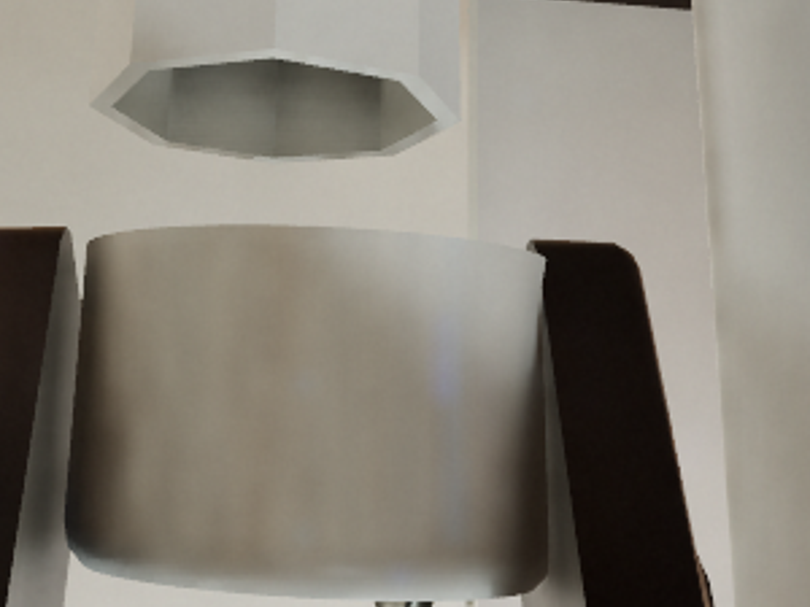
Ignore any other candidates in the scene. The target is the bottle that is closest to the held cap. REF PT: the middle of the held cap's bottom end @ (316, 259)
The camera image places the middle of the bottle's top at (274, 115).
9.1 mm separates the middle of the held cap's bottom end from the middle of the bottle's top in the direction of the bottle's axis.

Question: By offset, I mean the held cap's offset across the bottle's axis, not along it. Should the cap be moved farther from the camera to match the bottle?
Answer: No

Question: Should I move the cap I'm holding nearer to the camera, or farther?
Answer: I should move it nearer.

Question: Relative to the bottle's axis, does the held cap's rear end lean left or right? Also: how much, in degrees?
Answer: right, 1°

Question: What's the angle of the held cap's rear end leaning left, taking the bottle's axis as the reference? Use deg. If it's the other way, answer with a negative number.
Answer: -1

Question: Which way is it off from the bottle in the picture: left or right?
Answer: Right

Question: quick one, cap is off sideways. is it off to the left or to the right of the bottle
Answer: to the right

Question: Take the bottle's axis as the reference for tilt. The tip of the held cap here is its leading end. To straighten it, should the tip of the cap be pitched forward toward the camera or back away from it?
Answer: The tip should be pitched back away from the camera.
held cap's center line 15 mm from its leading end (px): (308, 502)
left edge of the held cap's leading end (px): (88, 249)
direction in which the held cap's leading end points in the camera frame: [0.05, -0.95, 0.29]
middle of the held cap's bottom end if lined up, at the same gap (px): (267, 250)
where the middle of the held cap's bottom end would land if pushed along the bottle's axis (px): (322, 126)
